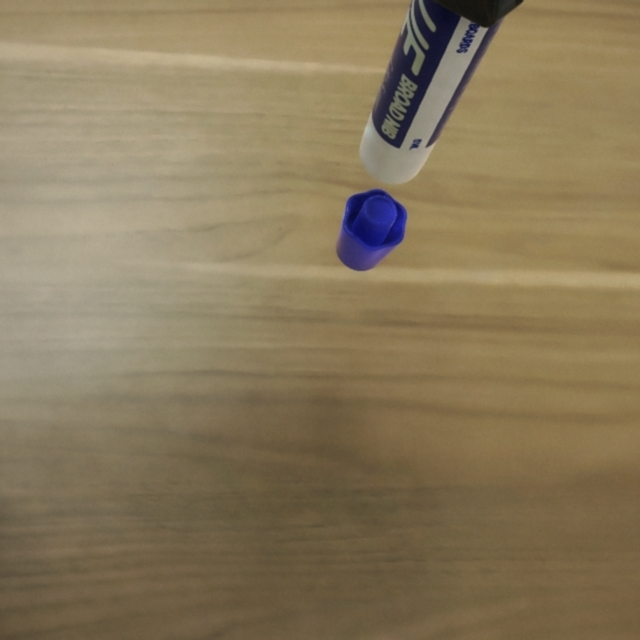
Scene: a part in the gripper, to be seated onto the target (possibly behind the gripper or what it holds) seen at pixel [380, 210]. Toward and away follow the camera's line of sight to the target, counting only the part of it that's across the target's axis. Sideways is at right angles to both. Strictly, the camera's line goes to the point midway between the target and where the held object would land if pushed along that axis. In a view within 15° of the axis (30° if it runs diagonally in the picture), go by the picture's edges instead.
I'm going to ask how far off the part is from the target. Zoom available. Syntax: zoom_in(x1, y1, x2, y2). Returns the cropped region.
zoom_in(260, 40, 500, 280)
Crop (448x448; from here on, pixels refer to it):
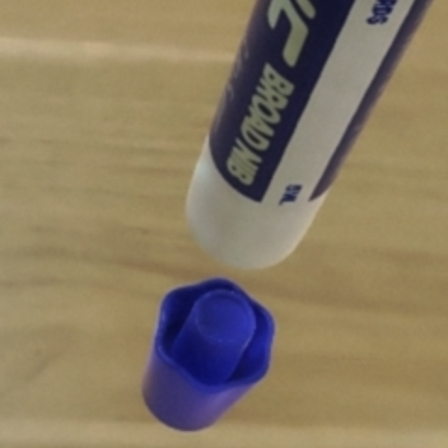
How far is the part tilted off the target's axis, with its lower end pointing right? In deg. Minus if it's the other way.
1
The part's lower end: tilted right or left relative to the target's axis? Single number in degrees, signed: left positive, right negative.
-1
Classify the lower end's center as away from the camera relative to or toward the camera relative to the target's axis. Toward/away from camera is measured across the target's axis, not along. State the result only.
away
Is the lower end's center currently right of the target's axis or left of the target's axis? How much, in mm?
4.3 mm left
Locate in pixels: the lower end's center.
(244, 215)
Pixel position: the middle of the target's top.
(224, 318)
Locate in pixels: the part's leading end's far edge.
(268, 169)
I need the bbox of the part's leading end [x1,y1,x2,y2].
[184, 162, 303, 270]
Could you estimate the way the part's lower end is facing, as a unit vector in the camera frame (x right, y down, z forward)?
[-0.14, 0.29, 0.95]
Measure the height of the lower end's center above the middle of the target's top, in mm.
18.6
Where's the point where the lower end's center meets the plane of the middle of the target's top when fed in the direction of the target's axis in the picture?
(214, 276)
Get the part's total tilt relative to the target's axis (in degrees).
1
